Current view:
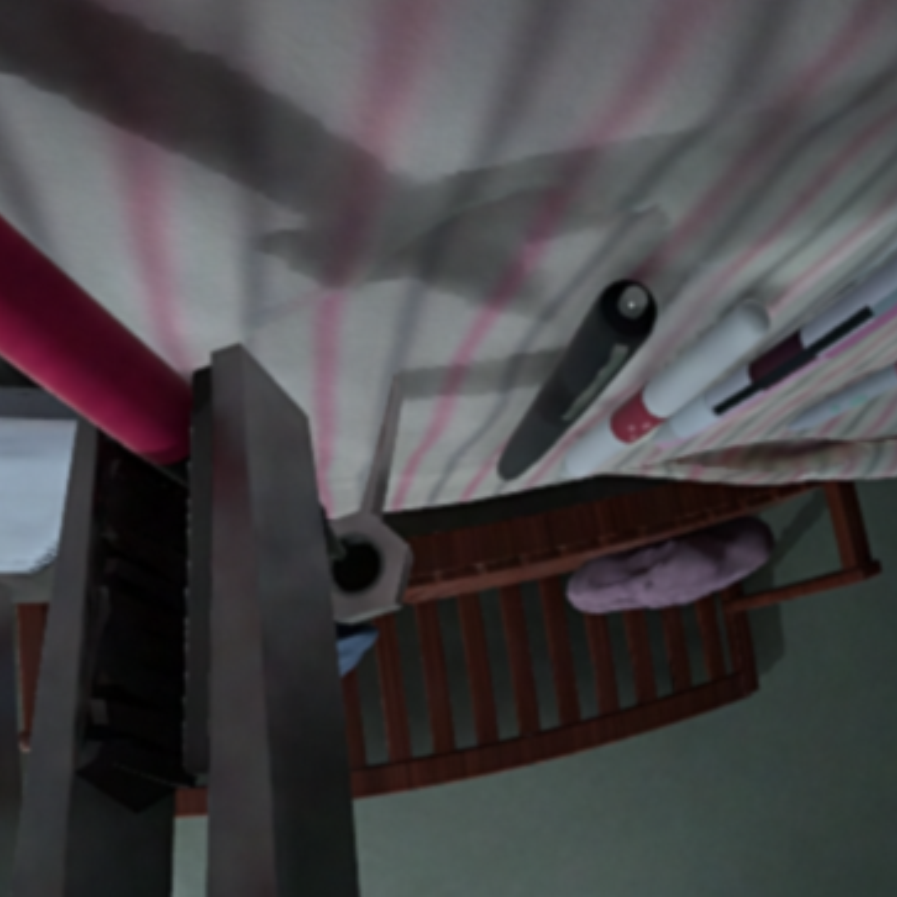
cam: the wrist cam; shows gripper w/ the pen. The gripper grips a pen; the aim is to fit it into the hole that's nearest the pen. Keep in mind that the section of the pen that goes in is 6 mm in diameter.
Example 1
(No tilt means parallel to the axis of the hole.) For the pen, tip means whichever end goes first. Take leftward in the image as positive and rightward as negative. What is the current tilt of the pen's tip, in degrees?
-15°
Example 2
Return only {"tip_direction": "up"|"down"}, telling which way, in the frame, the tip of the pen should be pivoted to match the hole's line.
{"tip_direction": "up"}
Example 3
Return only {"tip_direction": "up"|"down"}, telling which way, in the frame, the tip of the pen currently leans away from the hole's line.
{"tip_direction": "down"}
